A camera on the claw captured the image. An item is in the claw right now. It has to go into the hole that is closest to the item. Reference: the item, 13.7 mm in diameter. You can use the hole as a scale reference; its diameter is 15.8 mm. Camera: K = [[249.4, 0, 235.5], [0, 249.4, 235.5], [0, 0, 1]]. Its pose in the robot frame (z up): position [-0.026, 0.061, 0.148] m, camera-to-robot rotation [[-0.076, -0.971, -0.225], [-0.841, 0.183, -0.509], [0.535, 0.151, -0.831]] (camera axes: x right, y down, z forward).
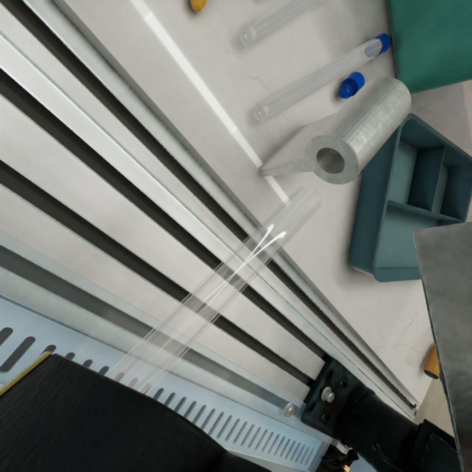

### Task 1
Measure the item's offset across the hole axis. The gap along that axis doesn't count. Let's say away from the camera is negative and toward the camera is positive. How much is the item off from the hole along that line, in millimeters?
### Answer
+2.1 mm
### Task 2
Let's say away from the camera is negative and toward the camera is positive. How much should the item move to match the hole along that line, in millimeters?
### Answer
-2.1 mm
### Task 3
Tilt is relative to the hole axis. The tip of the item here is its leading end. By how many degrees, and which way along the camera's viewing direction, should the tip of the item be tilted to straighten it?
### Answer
7.0° toward the camera
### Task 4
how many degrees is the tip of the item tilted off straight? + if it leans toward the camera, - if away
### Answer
-7.0°
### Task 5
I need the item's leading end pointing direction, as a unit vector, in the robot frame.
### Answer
[0.46, -0.88, -0.08]
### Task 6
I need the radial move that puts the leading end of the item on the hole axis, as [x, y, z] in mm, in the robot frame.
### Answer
[1.9, 1.3, -4.1]
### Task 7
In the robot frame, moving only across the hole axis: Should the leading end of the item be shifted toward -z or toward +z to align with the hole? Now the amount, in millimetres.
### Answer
4.1 mm -z
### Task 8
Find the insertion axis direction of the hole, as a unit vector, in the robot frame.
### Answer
[0.55, -0.83, 0.00]
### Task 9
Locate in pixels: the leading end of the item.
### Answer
(309, 197)
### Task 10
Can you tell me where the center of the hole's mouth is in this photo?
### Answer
(330, 161)
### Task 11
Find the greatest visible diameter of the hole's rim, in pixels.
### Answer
31
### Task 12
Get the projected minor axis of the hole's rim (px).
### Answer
23
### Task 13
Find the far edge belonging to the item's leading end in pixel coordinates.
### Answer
(302, 204)
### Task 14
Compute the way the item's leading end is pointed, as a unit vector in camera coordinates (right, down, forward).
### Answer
[0.67, -0.62, 0.41]
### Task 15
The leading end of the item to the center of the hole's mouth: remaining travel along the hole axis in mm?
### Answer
25.8 mm
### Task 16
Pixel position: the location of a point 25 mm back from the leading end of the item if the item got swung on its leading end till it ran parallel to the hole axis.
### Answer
(277, 233)
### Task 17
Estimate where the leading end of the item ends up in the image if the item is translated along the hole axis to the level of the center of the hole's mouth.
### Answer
(338, 164)
